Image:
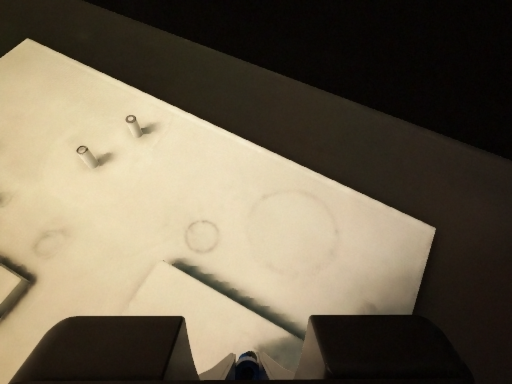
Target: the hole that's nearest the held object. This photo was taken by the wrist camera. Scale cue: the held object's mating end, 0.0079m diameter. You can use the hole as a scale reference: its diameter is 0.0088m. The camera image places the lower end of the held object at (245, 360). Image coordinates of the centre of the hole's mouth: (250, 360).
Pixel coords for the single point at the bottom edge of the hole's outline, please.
(250, 369)
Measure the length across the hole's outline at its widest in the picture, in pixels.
19 px
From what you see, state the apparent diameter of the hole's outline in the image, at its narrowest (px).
16 px
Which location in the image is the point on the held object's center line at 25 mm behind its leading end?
(247, 373)
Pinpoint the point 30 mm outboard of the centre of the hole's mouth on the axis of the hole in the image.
(252, 361)
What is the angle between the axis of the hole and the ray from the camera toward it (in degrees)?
2°
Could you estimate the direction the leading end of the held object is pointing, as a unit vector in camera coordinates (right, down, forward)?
[-0.06, 0.28, 0.96]
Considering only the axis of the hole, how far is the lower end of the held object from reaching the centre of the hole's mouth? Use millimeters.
Can't tell exactly when looking along the axis: about 0 to 13 mm. A side view would help.
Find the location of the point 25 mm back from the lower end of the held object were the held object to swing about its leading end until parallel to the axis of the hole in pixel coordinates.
(246, 362)
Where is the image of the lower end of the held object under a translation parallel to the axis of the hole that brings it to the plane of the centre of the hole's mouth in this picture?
(245, 360)
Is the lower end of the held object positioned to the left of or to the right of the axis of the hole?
left
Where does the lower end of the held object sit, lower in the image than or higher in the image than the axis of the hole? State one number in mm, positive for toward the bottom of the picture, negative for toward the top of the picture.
0.2
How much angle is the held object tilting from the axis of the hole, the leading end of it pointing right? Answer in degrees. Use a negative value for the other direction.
-1
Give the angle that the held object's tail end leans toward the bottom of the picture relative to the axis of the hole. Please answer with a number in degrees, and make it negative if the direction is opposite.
11
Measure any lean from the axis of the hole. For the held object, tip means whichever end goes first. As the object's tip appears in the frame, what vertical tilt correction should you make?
Tip tilted down
